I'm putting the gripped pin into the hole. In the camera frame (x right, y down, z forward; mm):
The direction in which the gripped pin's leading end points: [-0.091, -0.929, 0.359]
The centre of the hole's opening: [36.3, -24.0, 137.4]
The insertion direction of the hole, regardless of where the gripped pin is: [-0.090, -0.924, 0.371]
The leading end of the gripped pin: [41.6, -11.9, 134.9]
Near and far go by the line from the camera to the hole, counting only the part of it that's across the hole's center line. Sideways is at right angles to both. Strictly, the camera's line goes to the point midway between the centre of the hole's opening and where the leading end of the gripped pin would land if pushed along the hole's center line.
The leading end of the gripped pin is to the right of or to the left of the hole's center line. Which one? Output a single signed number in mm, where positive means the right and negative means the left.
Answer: 3
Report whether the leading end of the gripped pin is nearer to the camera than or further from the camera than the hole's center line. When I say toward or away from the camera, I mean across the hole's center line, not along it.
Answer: Further
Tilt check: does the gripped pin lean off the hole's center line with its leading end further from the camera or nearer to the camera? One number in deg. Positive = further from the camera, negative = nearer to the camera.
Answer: -1
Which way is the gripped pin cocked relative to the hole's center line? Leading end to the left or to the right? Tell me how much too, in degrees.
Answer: 0 deg
